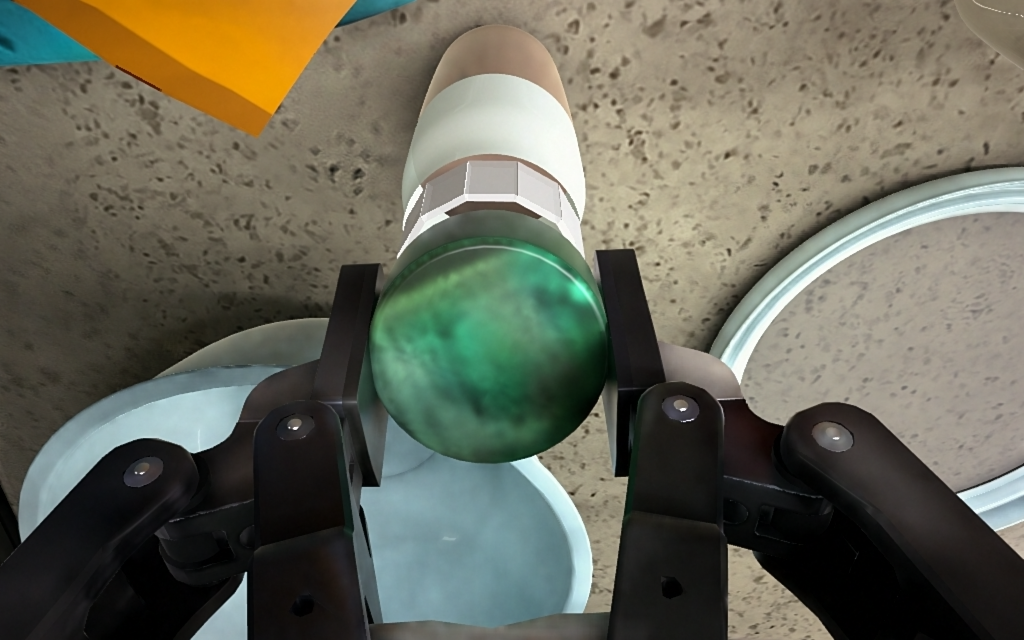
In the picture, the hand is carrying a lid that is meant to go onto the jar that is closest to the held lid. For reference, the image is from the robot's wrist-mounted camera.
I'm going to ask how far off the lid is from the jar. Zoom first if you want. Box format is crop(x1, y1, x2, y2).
crop(370, 90, 740, 460)
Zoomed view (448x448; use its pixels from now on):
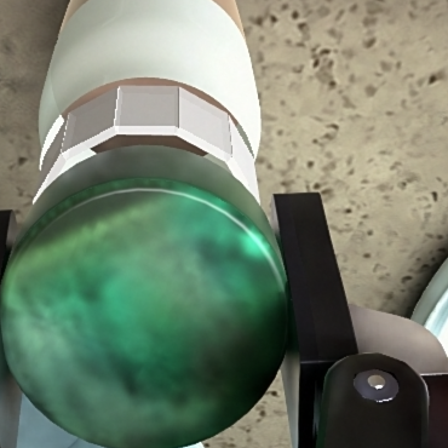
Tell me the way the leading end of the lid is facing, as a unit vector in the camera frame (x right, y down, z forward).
[-0.01, -0.38, 0.93]
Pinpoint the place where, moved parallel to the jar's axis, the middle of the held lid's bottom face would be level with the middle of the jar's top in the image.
(147, 251)
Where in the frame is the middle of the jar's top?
(147, 227)
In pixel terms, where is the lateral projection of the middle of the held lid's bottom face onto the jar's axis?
(145, 252)
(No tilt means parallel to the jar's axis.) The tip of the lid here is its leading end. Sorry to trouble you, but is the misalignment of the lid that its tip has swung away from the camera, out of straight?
Yes
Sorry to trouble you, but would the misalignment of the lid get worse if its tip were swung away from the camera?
Yes
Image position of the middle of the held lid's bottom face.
(146, 277)
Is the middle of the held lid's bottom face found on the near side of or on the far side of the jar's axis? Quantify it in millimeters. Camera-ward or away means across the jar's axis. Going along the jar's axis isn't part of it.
4.7 mm to the far side
